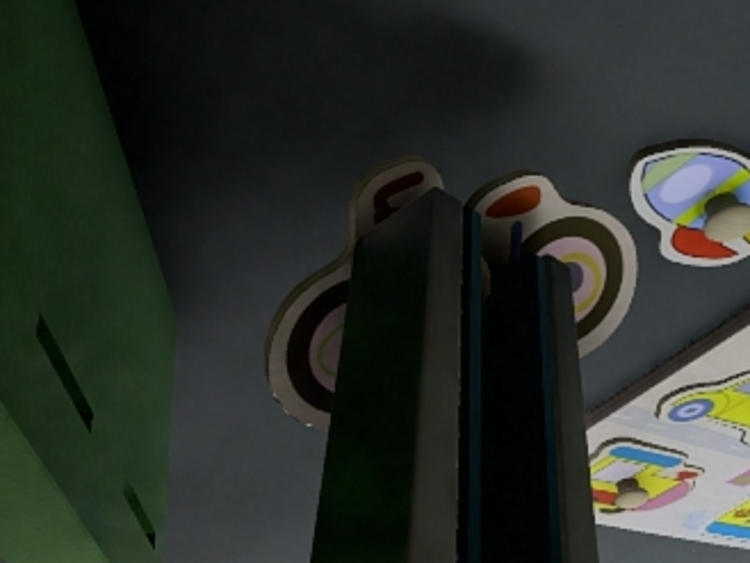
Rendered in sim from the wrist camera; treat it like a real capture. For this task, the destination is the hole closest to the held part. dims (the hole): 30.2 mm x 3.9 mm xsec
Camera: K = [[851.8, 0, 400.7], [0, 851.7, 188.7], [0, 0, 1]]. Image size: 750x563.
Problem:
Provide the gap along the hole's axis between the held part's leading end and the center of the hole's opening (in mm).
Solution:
30.4 mm
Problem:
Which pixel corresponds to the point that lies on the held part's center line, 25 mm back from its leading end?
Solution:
(408, 334)
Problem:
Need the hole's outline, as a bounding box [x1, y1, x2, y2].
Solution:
[35, 311, 93, 434]
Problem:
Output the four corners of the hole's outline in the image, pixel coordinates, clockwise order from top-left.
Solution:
(40, 311), (93, 413), (90, 434), (35, 334)
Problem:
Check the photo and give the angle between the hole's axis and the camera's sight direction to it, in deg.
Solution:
73°
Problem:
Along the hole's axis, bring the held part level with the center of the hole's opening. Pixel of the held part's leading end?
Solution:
(72, 390)
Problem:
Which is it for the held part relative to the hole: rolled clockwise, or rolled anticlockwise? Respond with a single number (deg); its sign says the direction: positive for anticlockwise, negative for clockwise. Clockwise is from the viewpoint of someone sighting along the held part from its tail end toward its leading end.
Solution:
-28
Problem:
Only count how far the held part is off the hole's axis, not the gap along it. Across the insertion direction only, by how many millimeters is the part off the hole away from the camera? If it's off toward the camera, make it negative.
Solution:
+2.7 mm
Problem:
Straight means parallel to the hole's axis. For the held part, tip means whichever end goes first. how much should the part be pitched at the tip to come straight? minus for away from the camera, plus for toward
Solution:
-13°
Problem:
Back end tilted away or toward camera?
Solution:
away
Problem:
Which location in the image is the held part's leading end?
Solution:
(265, 370)
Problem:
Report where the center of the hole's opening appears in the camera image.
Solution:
(67, 377)
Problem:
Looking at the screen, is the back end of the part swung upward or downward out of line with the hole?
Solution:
upward
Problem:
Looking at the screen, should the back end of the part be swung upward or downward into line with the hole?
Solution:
downward
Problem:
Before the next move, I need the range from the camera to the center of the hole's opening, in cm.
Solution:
14.5 cm
